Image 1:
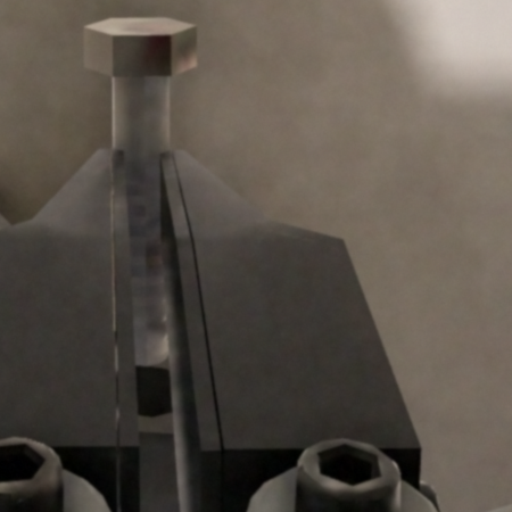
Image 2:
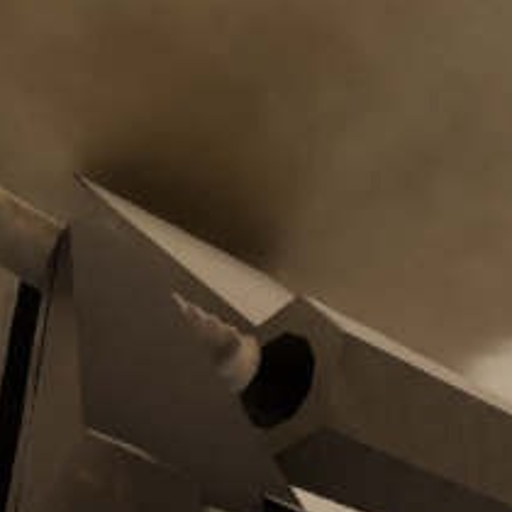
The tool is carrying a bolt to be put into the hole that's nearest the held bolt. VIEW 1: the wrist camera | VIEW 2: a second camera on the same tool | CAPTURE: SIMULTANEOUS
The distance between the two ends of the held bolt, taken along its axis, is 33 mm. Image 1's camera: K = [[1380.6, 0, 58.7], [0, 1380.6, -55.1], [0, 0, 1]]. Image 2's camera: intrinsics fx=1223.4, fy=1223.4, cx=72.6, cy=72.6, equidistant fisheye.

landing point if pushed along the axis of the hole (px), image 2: (275, 384)
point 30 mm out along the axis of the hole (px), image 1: (148, 111)

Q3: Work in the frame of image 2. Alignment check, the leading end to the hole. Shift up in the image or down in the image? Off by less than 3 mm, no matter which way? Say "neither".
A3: neither

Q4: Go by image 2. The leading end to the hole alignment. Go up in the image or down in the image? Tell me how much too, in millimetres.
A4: 0.4 mm up
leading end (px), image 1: (142, 356)

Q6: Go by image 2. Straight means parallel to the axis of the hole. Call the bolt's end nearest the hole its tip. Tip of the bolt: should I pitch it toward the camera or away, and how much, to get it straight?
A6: Away, 7°
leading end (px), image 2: (242, 369)
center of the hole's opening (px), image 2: (277, 380)
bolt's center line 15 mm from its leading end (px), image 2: (102, 288)
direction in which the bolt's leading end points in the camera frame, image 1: [0.01, 0.99, 0.11]
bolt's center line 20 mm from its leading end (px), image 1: (141, 161)

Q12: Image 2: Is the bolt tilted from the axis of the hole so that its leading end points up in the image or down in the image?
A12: down
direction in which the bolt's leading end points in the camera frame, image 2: [0.81, 0.52, 0.27]
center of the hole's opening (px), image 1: (145, 390)
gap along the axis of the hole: 4.0 mm
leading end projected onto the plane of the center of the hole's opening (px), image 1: (142, 391)
